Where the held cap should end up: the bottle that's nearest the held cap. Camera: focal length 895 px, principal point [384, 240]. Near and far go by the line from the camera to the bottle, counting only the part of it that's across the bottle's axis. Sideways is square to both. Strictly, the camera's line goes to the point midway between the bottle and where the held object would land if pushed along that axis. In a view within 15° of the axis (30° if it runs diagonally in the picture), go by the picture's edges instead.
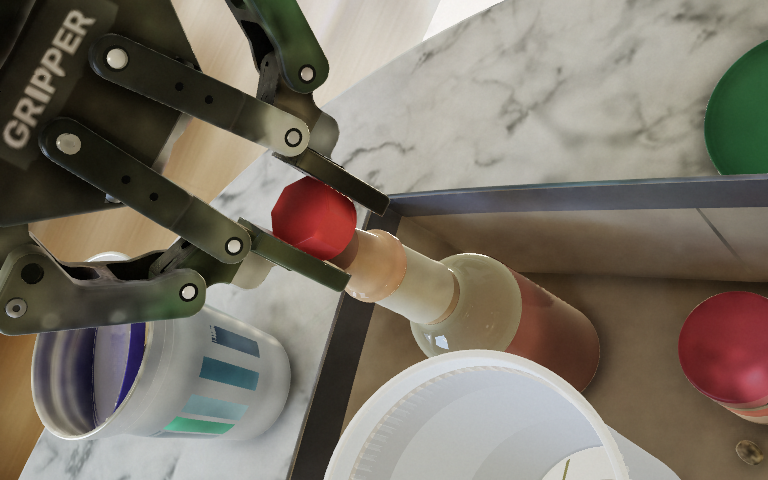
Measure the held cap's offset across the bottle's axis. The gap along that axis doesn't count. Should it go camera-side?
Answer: No.
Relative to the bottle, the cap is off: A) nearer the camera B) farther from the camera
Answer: A
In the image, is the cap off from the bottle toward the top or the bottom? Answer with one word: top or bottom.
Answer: top
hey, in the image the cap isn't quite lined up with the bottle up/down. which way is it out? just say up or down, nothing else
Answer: up
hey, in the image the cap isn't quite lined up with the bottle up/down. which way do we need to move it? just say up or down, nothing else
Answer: down
